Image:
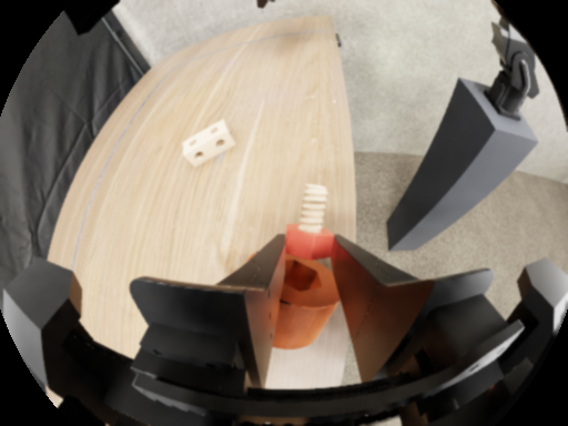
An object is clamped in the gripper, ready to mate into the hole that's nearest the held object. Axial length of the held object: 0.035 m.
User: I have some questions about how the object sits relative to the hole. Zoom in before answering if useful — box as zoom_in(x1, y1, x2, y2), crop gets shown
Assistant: zoom_in(210, 150, 390, 330)
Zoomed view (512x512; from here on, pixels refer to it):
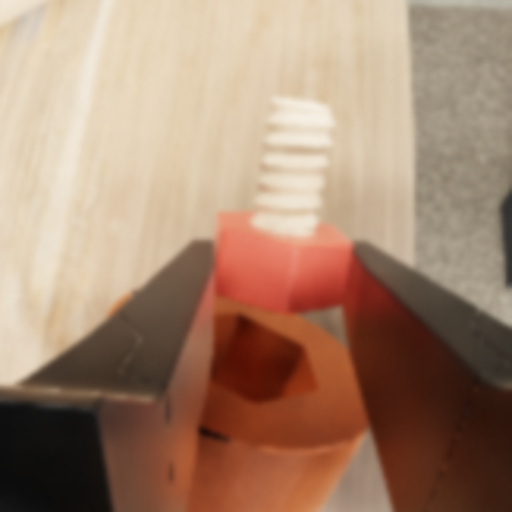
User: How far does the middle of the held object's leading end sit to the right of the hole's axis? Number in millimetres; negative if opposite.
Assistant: 0
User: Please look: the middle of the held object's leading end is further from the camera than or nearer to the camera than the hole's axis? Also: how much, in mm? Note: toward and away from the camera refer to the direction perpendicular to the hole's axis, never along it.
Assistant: 0 mm
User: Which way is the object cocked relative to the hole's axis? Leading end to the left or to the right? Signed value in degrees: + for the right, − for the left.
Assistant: +10
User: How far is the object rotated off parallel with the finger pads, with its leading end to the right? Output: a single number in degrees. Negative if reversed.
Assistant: -8
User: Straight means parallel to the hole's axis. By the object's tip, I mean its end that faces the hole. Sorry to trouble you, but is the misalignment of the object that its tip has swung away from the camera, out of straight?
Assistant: No
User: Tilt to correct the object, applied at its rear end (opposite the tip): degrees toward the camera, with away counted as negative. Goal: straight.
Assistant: 4°
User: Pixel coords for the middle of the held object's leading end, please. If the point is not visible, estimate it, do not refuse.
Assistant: [272, 288]
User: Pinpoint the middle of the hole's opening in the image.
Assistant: [245, 353]
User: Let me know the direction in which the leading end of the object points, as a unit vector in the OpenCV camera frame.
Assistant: [-0.14, 0.98, 0.16]
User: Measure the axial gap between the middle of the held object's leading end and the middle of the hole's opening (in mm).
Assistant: 15 mm
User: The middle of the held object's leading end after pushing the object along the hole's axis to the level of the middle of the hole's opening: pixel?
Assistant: [246, 352]
